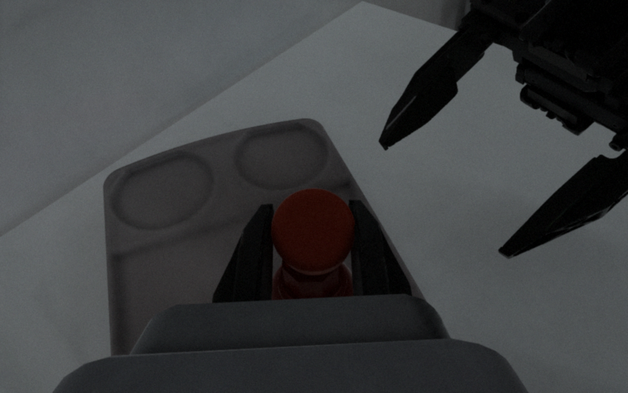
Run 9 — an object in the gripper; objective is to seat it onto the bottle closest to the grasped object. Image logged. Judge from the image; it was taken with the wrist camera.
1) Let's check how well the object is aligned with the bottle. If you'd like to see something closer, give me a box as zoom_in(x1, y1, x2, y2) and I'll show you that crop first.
zoom_in(220, 160, 390, 330)
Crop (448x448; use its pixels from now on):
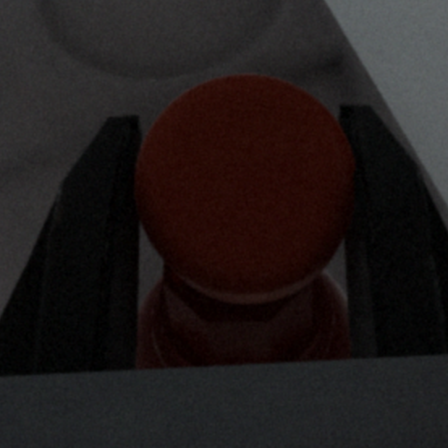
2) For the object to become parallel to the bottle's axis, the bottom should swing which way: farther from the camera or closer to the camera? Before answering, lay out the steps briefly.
If it were straight, the object would be seen about 33° from end-on
It's seen about 9° from end-on
Its top leans 33 - 9 = 24° closer to the camera, so its bottom points farther from the camera
Final answer: closer
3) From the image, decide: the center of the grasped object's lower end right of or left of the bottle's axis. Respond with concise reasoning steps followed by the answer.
Bottom at [248, 202], bottle at [238, 252]
Gap along the axis ≈ 9.7 mm
Pushed straight on, it lands at [250, 235]
Its miss has a component of 12.8 px right
Scale that way ≈ 6.3 px/mm
Offset = 12.8 / 6.3 = 2.0 mm
Final answer: right
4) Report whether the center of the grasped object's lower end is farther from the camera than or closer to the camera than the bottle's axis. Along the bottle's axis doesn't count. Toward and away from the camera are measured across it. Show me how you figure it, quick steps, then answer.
Bottom at [248, 202], bottle at [238, 252]
Gap along the axis ≈ 9.7 mm
Pushed straight on, it lands at [250, 235]
Its miss has a component of 16.1 px farther from the camera
Scale that way ≈ 5.47 px/mm
Offset = 16.1 / 5.47 = 2.9 mm
Final answer: farther
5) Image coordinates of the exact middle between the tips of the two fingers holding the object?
[247, 116]
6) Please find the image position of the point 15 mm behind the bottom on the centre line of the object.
[245, 184]
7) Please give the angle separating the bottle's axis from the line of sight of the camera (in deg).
31
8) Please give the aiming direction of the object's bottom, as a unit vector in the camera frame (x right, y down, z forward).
[0.02, 0.26, 0.96]
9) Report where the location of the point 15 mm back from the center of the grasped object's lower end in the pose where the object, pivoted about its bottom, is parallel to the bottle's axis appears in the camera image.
[244, 143]
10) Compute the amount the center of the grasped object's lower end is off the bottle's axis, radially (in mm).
3.6
